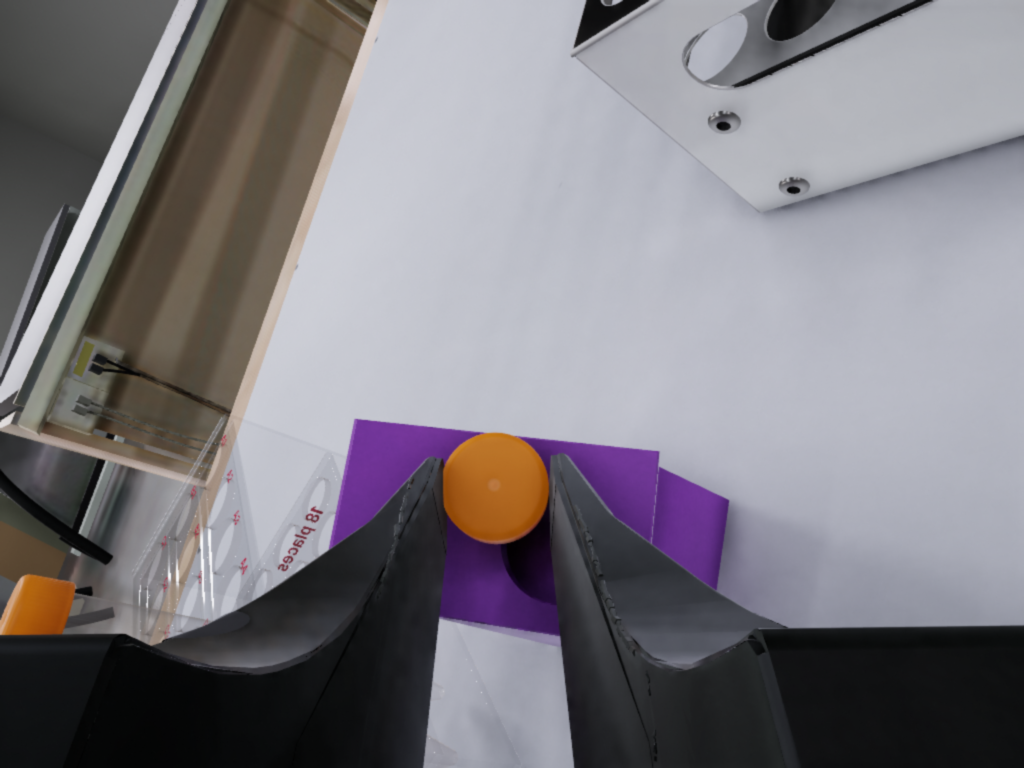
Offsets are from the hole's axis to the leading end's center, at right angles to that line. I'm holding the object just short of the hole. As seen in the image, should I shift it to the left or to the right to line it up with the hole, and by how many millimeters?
To the right, 12.1 mm
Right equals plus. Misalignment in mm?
-12.1 mm
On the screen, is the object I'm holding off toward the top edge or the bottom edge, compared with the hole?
top
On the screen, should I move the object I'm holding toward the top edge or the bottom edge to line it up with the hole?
bottom
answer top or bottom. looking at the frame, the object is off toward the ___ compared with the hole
top
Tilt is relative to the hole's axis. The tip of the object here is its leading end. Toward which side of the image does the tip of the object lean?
Left
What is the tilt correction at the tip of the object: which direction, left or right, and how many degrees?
Right, 8°
